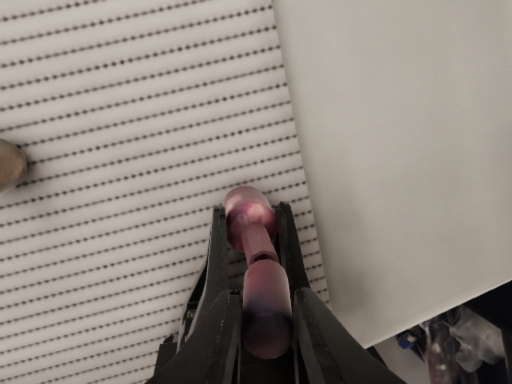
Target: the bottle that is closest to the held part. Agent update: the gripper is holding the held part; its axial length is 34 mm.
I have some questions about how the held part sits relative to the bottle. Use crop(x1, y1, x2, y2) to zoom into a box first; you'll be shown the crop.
crop(180, 204, 360, 384)
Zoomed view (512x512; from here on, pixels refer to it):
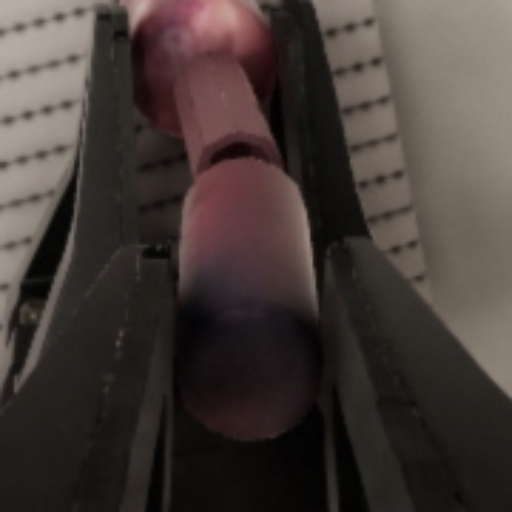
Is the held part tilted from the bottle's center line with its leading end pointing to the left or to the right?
Right
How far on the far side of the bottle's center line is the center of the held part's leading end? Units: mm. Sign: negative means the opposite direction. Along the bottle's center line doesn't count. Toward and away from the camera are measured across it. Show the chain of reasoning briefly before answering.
Leading end at (243, 214), bottle at (239, 172)
Gap along the axis ≈ 6.3 mm
Pushed straight on, it lands at (235, 190)
Its miss has a component of 14.9 px further from the camera
Scale that way ≈ 6.51 px/mm
Offset = 14.9 / 6.51 = 2.3 mm
Final answer: 2.3
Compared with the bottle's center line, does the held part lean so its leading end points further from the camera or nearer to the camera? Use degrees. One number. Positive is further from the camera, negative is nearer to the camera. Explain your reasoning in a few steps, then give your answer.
If it were straight, the held part would be seen about 33° from end-on
It's seen about 26° from end-on
Its rear end leans 33 - 26 = 7° nearer to the camera, so its leading end points further from the camera
Final answer: 7
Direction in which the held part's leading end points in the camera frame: [0.01, -0.19, 0.98]
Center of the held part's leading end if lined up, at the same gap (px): (247, 197)
